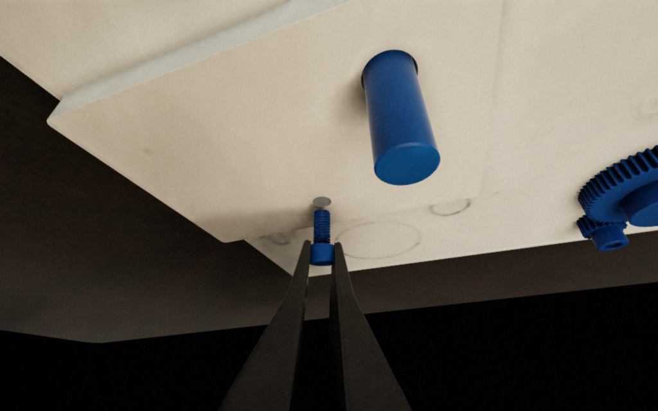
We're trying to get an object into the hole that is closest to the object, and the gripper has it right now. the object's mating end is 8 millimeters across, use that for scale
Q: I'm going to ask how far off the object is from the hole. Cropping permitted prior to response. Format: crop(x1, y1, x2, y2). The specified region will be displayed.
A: crop(280, 170, 380, 270)
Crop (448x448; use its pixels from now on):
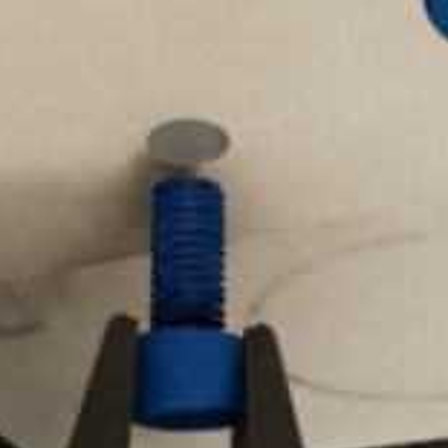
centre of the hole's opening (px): x=188, y=143
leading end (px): x=188, y=190
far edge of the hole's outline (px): x=188, y=165
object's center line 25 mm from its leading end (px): x=186, y=417
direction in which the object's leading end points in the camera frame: [0.00, -0.92, 0.39]
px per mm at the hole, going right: 8.9
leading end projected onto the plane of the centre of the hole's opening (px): x=189, y=141
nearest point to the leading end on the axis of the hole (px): x=188, y=192

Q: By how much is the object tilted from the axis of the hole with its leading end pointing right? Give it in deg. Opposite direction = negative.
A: 0

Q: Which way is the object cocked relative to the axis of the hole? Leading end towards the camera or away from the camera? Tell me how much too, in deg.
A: towards, 10 deg
